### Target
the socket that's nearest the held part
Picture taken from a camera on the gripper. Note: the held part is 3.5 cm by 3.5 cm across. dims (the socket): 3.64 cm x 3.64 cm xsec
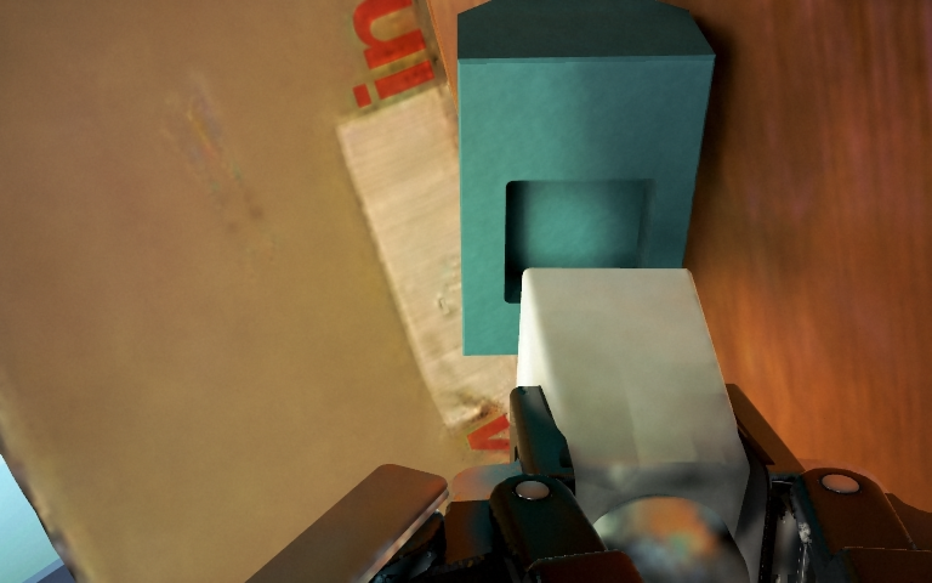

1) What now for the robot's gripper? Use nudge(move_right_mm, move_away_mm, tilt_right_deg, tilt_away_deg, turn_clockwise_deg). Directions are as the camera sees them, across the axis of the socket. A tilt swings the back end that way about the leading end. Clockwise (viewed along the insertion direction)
nudge(-0.6, 0.1, -1, 4, -2)

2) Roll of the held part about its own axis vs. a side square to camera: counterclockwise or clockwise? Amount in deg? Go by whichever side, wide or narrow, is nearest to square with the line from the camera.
clockwise, 17°

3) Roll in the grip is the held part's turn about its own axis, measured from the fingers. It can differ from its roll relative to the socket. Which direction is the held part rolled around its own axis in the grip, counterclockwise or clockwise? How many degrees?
clockwise, 1°

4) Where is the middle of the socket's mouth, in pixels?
[577, 243]

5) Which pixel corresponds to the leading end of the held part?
[599, 336]

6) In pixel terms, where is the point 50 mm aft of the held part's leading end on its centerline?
[641, 501]

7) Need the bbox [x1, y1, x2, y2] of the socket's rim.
[504, 178, 658, 303]

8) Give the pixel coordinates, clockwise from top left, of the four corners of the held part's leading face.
[522, 265], [691, 266], [669, 400], [515, 400]

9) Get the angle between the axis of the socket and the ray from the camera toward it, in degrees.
34°

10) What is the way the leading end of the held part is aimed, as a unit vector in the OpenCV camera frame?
[-0.02, -0.52, 0.86]

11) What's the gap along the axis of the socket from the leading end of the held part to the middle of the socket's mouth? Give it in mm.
37.2 mm

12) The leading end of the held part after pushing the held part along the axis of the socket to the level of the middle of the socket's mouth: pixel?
[580, 243]

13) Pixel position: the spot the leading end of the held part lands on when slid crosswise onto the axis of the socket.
[596, 337]
